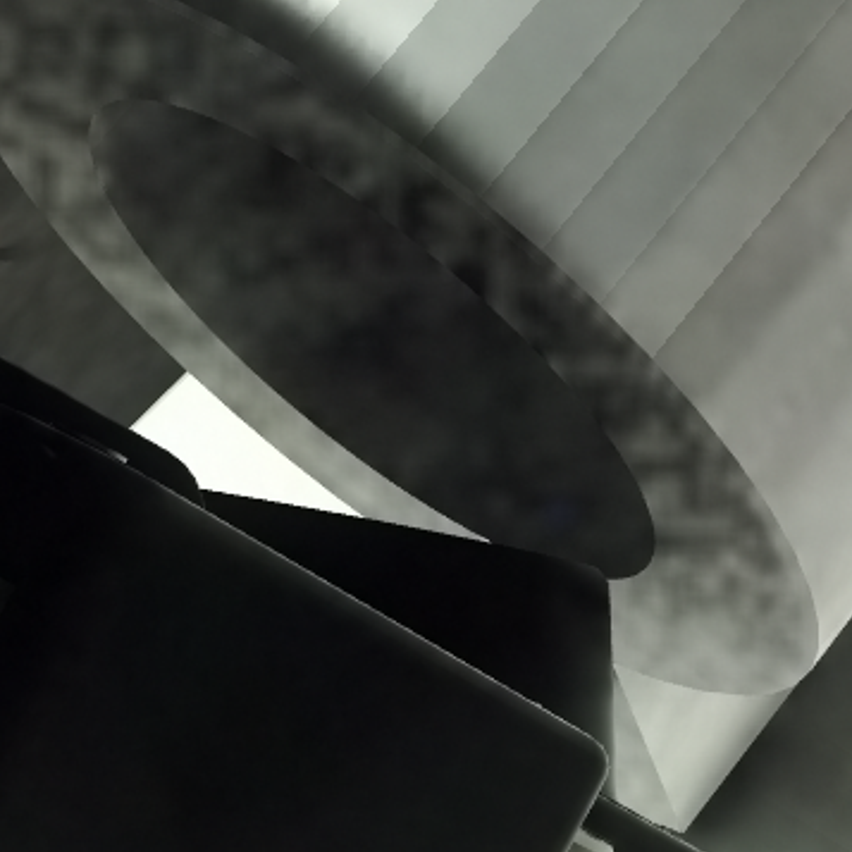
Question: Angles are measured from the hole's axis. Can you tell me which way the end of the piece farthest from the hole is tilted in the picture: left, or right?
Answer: Right
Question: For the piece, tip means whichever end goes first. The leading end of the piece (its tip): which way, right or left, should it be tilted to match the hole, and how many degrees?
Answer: Right, 29°
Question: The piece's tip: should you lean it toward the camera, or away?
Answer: away
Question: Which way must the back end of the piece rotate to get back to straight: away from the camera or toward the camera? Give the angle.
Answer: Toward the camera, 12°
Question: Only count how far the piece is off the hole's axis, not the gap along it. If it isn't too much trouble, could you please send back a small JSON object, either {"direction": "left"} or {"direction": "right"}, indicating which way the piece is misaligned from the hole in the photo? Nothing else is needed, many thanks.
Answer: {"direction": "right"}
